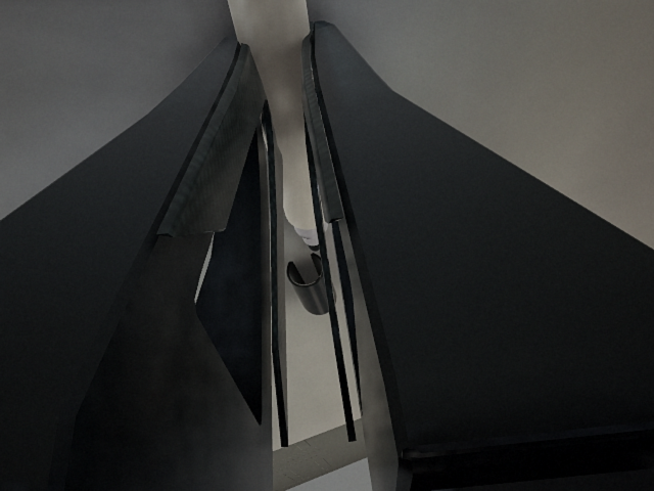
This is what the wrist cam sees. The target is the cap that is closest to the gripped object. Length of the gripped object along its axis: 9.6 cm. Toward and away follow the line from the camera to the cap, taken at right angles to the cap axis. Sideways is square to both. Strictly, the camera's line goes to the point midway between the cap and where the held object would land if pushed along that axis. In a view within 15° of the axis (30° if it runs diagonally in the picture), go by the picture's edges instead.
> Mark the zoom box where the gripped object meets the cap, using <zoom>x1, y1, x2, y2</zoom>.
<zoom>230, 170, 380, 320</zoom>
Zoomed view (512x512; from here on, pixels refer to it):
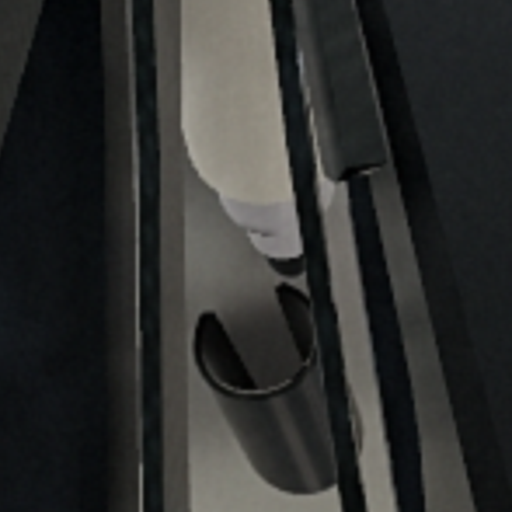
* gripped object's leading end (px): [294, 272]
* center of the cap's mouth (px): [256, 336]
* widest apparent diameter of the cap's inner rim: 116 px
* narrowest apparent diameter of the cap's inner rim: 101 px
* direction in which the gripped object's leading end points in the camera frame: [0.07, 0.46, 0.88]
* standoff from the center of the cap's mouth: 2.9 mm
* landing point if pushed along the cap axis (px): [300, 288]
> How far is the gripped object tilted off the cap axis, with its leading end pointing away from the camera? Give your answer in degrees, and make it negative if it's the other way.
2
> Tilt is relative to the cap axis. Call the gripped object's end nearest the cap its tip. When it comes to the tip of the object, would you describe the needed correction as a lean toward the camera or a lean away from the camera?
Toward
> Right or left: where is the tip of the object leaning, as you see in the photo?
left
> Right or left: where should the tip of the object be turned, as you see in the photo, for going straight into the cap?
right
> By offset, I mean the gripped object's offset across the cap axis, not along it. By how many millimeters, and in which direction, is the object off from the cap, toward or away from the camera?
2.3 mm away from the camera
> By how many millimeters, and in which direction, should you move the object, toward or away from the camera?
2.3 mm toward the camera
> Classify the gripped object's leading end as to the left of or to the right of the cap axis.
right
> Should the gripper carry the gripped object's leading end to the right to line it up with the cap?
no
